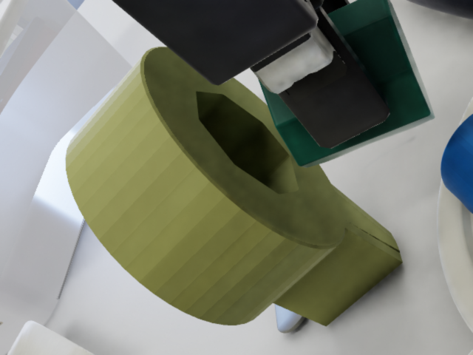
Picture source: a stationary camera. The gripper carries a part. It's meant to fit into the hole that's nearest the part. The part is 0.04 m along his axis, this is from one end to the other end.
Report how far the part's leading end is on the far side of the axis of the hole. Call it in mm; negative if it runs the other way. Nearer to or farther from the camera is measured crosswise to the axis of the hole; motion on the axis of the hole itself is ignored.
0
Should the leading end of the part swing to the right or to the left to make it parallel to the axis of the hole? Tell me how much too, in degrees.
Right, 22°
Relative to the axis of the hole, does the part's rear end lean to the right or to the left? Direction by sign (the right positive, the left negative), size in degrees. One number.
22
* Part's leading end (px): (282, 110)
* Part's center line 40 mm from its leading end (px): (410, 56)
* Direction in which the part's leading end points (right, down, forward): [-0.89, 0.36, 0.28]
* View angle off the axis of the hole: 70°
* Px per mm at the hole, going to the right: 3.3
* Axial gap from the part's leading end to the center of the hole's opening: 14 mm
